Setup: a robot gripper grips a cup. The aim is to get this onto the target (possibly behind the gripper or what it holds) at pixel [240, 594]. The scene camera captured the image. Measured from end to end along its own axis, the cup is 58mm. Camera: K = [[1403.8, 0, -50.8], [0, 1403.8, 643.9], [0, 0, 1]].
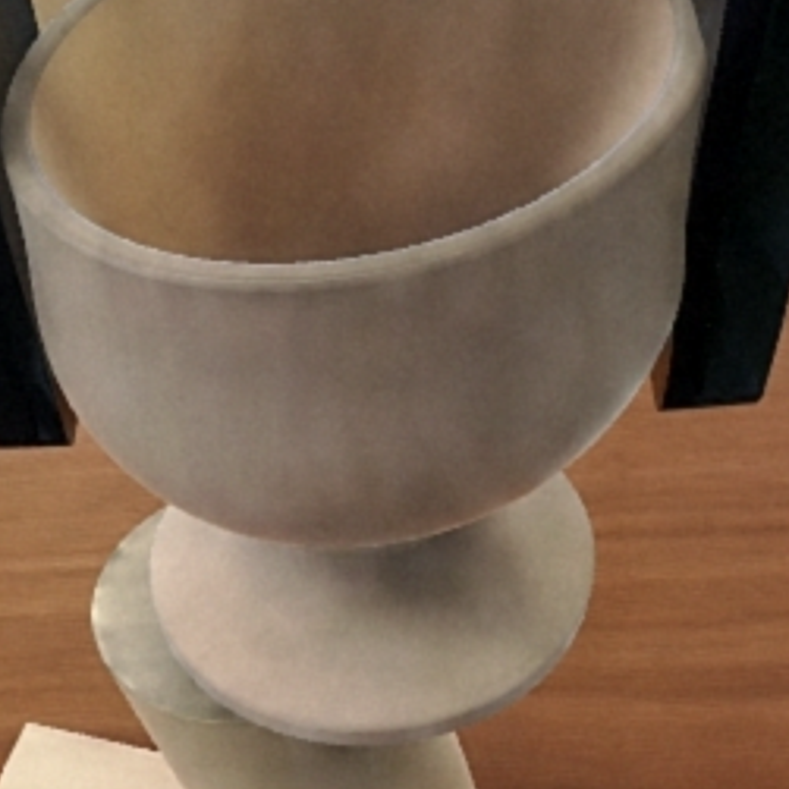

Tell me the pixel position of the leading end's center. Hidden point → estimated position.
(363, 575)
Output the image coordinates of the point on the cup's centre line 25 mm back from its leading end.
(352, 395)
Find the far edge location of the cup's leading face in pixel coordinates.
(336, 427)
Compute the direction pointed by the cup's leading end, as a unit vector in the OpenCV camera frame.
[0.26, 0.58, 0.77]
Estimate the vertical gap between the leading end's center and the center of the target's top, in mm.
2
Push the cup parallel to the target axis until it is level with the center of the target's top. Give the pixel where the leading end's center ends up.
(364, 586)
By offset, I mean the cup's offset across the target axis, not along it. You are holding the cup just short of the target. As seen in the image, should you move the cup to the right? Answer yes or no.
No
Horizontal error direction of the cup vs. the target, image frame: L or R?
R
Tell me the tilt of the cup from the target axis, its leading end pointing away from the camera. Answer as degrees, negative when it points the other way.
1.3
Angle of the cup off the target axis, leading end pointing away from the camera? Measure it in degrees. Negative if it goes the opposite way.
1.3
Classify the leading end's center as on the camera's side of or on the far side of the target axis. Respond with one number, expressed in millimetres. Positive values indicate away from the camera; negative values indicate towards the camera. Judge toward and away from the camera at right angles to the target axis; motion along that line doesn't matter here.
-1
